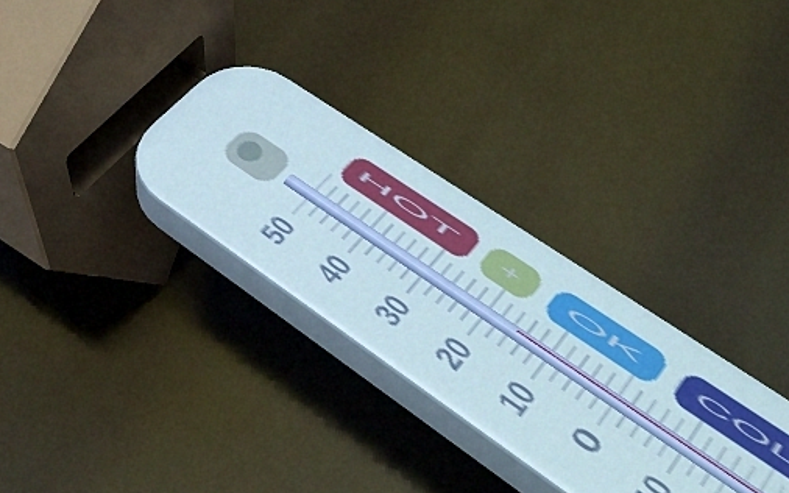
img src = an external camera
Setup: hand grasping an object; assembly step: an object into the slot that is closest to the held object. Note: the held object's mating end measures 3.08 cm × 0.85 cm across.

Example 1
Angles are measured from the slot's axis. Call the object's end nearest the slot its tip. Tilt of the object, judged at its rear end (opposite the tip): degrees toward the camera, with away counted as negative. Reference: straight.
-4°

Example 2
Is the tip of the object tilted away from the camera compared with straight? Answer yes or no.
no

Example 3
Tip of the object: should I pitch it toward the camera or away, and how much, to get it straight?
Away, 4°

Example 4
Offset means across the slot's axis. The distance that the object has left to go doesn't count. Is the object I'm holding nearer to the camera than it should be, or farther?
It's farther than it should be.

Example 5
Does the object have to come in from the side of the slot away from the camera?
Yes

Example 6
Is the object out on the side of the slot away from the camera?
Yes

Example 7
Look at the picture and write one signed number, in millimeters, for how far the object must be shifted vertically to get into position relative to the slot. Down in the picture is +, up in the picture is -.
+2.1 mm

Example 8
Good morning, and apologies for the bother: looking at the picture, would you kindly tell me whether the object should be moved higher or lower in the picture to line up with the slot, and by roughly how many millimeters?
Lower, by 2.1 mm

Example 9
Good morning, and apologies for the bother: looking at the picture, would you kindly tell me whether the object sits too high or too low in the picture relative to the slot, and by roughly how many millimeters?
Too high, by 2.1 mm

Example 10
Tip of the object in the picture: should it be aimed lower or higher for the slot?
lower

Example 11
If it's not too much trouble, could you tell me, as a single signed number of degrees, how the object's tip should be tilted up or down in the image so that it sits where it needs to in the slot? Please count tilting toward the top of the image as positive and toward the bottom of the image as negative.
-5°
